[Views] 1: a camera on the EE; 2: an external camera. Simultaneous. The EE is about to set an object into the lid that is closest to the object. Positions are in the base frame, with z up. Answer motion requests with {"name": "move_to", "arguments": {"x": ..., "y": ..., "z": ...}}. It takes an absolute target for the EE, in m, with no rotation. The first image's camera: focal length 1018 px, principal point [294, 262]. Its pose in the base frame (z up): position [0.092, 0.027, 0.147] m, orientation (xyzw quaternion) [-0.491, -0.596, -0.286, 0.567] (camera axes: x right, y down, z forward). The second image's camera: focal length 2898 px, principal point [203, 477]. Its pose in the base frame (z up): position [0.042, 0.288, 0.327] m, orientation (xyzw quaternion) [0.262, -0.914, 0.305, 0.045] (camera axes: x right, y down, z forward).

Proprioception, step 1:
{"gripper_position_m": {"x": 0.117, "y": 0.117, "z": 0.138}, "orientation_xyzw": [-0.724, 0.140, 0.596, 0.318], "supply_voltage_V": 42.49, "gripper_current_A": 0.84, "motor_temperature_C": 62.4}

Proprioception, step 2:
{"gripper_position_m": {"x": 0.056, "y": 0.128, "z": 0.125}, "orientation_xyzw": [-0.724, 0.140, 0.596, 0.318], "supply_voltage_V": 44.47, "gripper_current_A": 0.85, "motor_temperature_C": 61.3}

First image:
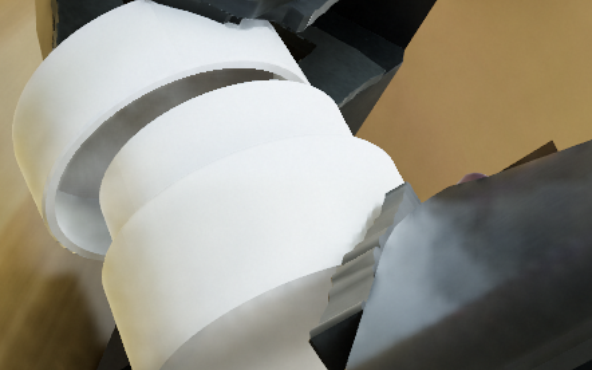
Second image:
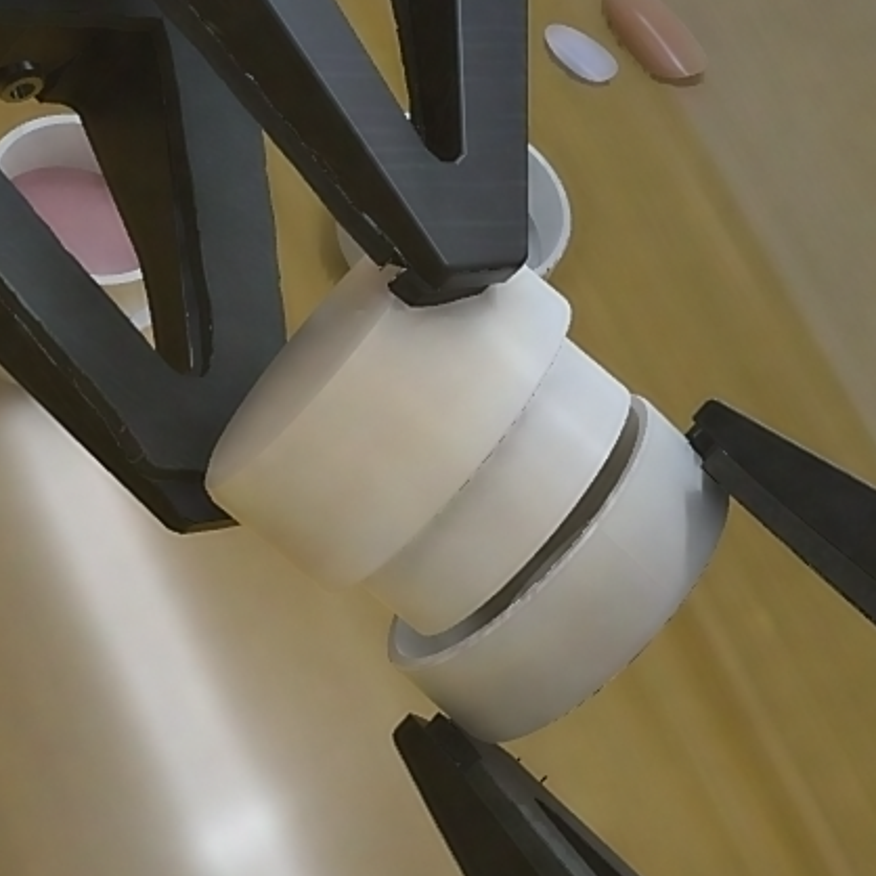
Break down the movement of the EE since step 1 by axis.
{"x": -0.061, "y": 0.011, "z": -0.013}
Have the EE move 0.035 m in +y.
{"name": "move_to", "arguments": {"x": 0.056, "y": 0.163, "z": 0.125}}
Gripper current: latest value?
0.85 A
